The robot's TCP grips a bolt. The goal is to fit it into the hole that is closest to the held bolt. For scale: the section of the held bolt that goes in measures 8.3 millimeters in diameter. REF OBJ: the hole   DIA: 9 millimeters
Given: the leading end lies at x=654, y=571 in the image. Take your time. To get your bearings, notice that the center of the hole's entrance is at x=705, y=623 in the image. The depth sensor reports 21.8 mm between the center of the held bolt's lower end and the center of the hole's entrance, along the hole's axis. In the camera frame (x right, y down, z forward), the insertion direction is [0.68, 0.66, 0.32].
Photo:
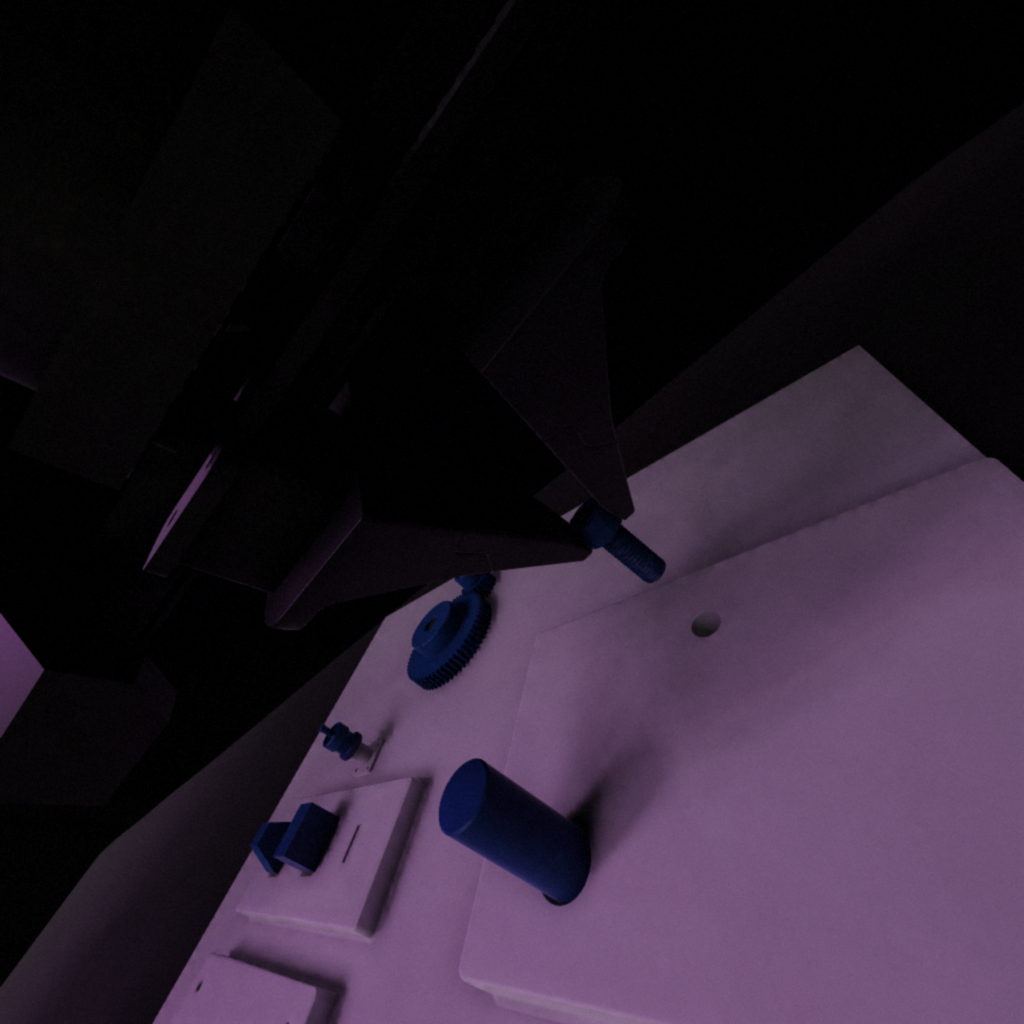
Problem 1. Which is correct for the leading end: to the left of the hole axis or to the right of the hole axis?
Left
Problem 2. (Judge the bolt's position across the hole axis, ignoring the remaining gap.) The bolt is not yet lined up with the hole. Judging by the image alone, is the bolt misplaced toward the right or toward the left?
Toward the left
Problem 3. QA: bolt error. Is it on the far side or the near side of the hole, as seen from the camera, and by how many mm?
Far side, 4.9 mm
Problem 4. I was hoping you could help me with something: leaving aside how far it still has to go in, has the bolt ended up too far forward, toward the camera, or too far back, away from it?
back
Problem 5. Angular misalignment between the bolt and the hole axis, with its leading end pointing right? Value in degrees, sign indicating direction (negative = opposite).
7
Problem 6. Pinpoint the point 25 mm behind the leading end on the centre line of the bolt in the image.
x=592, y=521
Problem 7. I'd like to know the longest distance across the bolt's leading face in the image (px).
29 px
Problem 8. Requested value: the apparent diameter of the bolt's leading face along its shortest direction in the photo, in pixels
17 px
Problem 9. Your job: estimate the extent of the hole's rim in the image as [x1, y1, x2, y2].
[691, 610, 720, 636]
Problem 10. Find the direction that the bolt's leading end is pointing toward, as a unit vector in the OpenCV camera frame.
[0.77, 0.59, 0.27]
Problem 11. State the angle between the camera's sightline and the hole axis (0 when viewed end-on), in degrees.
46°
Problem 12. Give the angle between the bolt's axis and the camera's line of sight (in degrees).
56°
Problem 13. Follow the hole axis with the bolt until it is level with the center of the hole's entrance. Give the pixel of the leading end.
x=695, y=615
